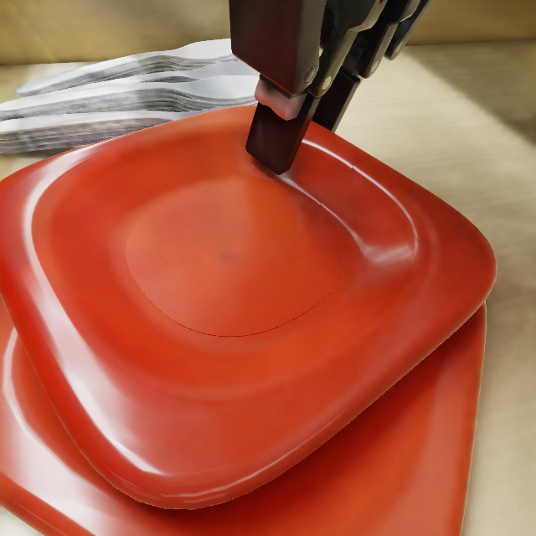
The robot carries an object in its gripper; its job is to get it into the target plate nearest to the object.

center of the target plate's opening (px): [244, 307]
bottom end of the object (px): [237, 247]
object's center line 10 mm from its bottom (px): [237, 227]
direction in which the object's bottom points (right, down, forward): [-0.06, 0.69, 0.72]
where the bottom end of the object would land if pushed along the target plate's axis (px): [237, 254]
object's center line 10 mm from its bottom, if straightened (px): [237, 227]

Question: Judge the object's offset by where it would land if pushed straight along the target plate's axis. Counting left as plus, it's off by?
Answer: 3.3 mm

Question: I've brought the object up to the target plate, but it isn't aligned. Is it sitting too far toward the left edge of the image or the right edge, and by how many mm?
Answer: The left edge, 3.3 mm

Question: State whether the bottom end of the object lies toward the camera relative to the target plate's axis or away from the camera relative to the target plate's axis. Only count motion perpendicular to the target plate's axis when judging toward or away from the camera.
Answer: away

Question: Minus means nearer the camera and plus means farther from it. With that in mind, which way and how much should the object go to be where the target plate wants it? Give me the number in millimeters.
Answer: -25.7 mm

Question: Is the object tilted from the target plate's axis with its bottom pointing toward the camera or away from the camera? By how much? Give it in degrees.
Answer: 0°

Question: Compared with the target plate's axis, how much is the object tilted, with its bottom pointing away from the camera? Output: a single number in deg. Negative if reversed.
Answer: 0
